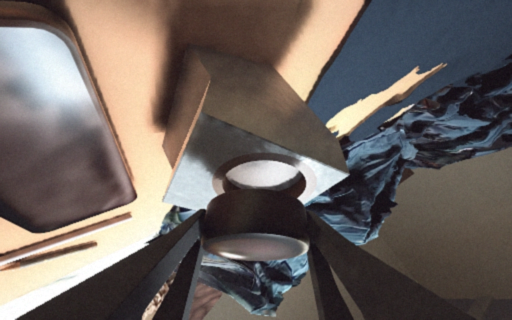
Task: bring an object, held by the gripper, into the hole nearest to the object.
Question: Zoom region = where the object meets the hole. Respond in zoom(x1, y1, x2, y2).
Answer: zoom(170, 80, 350, 260)
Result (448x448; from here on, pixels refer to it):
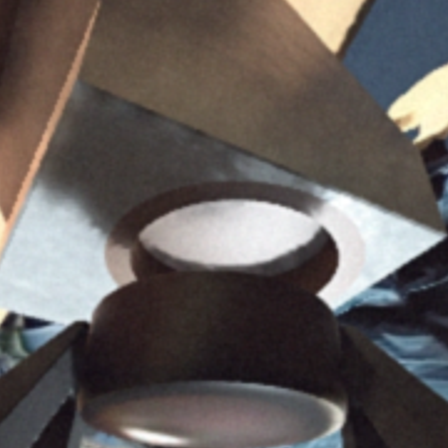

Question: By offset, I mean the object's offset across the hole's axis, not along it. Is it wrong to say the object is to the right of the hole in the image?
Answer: Yes

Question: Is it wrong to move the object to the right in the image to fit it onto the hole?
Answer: No

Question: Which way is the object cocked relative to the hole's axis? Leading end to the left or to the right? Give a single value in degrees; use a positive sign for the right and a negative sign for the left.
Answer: 0

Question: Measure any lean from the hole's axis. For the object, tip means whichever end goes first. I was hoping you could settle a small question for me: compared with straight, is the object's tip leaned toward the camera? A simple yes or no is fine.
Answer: Yes

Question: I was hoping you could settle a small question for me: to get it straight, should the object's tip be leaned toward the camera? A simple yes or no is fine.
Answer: No

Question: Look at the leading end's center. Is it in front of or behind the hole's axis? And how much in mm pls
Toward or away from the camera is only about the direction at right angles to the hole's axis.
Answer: 9 mm in front

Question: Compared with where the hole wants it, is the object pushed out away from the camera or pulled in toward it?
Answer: Pulled in
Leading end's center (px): (214, 327)
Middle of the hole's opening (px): (233, 266)
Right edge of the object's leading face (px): (335, 329)
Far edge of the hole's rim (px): (232, 316)
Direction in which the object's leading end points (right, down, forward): [0.02, -0.80, 0.60]
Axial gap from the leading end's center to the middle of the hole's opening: 22 mm
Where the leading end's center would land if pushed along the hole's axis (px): (215, 246)
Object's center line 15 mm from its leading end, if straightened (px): (213, 395)
